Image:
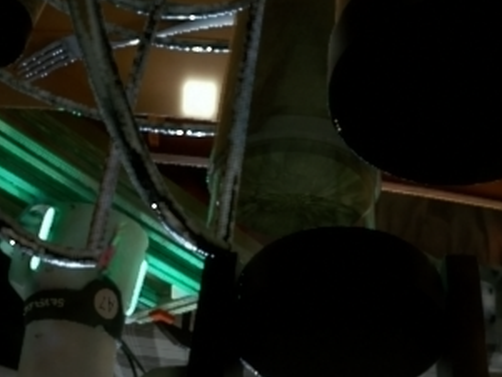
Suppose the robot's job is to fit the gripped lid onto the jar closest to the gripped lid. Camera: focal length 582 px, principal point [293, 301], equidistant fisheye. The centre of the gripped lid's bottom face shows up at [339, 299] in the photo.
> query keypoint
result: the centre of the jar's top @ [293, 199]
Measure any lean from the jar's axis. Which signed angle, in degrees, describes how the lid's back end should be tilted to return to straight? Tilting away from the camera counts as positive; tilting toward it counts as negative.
+14°

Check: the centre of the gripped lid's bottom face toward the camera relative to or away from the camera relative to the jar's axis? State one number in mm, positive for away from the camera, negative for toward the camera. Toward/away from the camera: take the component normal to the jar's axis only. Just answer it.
-1

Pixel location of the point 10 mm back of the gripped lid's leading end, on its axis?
[339, 336]

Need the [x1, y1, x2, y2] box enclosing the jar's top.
[218, 151, 369, 238]

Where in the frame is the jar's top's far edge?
[294, 239]

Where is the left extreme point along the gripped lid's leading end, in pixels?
[236, 296]

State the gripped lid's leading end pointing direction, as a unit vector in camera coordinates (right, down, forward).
[0.05, -0.78, 0.62]

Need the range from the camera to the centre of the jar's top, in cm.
14.2 cm

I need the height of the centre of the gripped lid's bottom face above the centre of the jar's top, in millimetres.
27

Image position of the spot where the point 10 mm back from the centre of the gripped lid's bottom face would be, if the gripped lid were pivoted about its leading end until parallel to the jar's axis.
[339, 342]

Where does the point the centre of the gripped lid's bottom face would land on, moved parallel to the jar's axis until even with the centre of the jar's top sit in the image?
[340, 197]

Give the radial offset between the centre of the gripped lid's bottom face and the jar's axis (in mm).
11
